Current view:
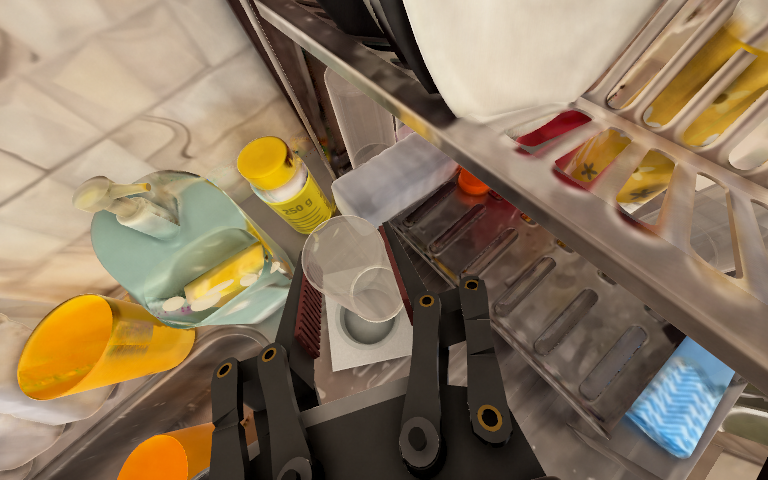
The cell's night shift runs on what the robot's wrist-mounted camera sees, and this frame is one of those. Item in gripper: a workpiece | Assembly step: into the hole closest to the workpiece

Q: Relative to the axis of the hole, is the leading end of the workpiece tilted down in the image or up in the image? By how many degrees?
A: Down, 1 degree
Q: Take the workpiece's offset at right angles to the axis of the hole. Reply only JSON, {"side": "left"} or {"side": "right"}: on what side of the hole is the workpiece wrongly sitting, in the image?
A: {"side": "right"}
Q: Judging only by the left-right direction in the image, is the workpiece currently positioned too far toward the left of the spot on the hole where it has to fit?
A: No
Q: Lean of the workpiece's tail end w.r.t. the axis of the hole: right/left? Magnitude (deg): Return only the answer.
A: Left, 1 degree
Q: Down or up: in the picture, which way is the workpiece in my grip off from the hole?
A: up
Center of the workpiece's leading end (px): (377,292)
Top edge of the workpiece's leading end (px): (378,265)
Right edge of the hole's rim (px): (395,313)
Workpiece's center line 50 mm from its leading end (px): (368,281)
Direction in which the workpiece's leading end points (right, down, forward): [0.14, 0.38, 0.91]
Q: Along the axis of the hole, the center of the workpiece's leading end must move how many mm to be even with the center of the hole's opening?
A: Unclear when looking along the axis: probably 18 to 49 mm. A look from the side would settle it.
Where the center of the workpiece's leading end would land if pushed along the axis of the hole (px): (381,297)
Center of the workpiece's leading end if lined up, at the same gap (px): (361,311)
